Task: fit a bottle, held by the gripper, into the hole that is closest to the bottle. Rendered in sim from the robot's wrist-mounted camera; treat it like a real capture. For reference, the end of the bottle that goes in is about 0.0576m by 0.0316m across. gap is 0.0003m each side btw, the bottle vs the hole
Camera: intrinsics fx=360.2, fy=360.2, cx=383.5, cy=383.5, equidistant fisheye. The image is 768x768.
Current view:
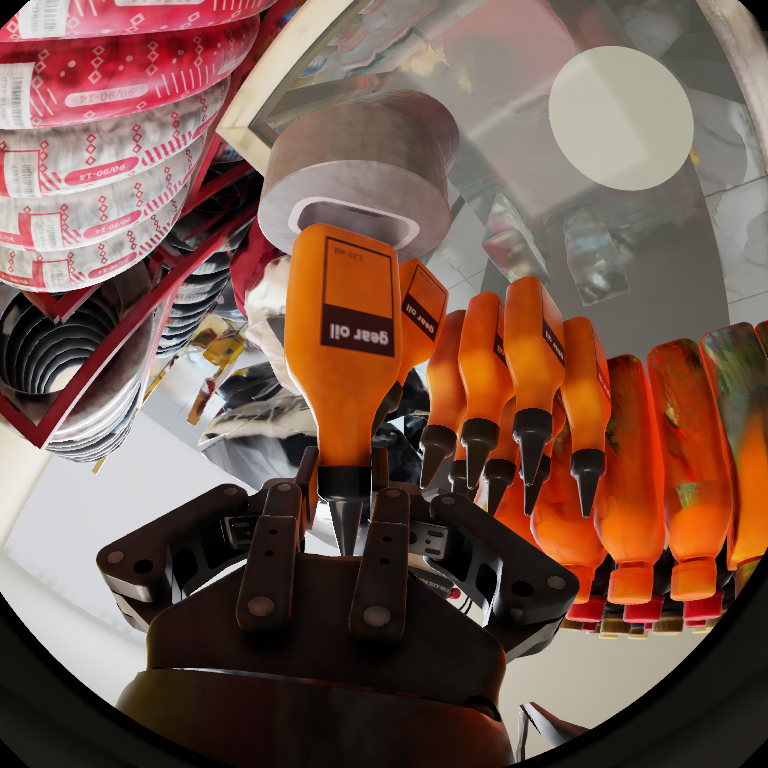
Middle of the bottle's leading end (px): [346, 245]
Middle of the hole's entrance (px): [354, 226]
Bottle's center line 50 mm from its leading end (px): [344, 329]
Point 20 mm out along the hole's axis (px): [353, 259]
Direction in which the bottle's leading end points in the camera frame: [-0.02, -0.97, 0.23]
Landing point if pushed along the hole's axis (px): [346, 239]

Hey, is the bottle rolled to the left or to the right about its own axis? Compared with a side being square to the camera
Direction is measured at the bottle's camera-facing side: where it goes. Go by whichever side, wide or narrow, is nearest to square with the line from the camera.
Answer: Right

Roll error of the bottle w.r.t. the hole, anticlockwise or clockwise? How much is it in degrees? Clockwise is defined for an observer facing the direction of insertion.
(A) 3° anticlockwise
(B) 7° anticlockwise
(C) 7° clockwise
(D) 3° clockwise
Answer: C

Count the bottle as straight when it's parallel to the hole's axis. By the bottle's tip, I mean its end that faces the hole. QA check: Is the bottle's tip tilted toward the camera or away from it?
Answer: The tip is tilted 5° away from the camera.

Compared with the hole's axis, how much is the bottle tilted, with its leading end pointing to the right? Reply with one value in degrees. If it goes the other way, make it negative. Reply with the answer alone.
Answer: -1

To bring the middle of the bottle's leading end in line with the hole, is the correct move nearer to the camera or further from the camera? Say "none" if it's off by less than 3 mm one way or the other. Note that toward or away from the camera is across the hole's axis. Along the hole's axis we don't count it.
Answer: Nearer

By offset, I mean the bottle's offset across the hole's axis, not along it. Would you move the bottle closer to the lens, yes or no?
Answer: Yes
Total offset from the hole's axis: 14 mm
